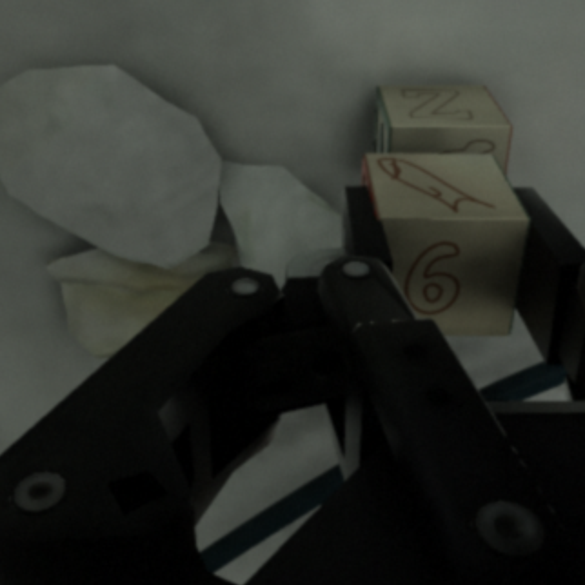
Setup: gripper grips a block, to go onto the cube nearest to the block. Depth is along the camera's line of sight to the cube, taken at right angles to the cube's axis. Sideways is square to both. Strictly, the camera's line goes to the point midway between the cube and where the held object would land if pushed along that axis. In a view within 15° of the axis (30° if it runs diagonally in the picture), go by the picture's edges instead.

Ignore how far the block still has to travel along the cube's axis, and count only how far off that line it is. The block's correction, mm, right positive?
7.7 mm
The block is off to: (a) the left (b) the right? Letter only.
a
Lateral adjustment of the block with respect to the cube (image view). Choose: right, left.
Right
